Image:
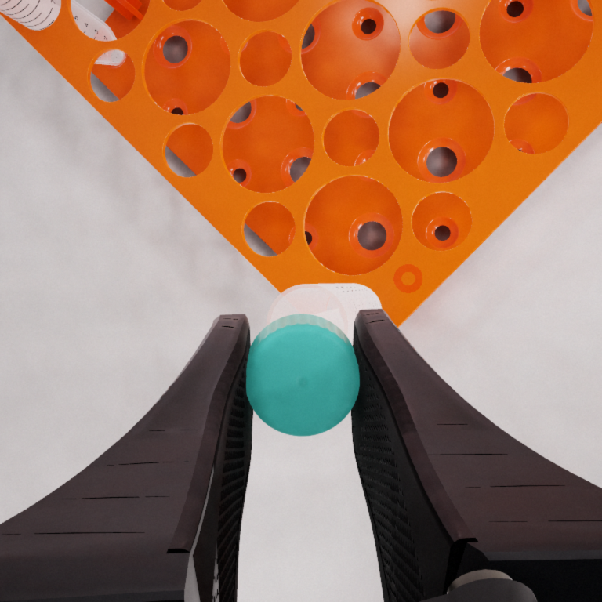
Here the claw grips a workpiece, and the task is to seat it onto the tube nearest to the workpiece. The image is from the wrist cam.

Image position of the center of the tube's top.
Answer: (306, 325)
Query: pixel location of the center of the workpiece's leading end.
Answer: (301, 368)
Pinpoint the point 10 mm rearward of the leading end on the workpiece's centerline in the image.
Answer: (302, 381)
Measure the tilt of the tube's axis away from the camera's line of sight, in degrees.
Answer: 14
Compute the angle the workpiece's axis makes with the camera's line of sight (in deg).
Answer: 13
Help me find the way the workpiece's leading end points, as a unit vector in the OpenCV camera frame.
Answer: [-0.02, -0.11, 0.99]
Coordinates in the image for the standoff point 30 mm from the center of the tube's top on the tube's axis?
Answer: (262, 341)
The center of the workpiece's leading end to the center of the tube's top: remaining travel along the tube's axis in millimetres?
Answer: Unclear from nearly end-on: roughly 0 to 9 mm. A side view would settle it.
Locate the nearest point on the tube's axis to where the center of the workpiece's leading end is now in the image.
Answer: (299, 328)
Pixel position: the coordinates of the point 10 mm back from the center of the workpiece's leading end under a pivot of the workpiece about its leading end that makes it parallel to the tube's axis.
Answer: (288, 377)
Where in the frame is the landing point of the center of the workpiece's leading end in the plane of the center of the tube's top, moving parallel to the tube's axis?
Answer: (308, 364)
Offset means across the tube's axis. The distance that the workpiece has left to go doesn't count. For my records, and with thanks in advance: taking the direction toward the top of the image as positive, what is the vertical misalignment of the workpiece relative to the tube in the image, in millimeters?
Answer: -7.7 mm
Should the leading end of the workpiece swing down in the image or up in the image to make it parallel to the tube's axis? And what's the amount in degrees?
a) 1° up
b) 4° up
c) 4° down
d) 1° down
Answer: c
